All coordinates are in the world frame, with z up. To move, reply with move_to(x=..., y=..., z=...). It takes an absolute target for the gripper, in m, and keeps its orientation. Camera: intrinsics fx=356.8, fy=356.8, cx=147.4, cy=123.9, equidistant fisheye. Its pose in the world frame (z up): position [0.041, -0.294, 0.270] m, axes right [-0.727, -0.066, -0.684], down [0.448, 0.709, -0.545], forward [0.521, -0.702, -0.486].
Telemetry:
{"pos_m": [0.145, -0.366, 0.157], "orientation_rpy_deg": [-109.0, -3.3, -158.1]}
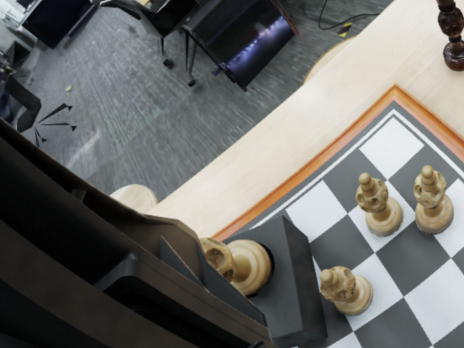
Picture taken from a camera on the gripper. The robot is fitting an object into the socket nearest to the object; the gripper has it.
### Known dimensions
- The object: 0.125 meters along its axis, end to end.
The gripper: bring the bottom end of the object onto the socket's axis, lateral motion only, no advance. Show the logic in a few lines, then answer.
Now at [0.145, -0.366, 0.157]
Move by [0.003, -0.001, 0.000]
x: 0.145 + 0.003 = 0.148
y: -0.366 - 0.001 = -0.367
z: 0.157 + 0.000 = 0.157
So: move_to(x=0.148, y=-0.367, z=0.157)
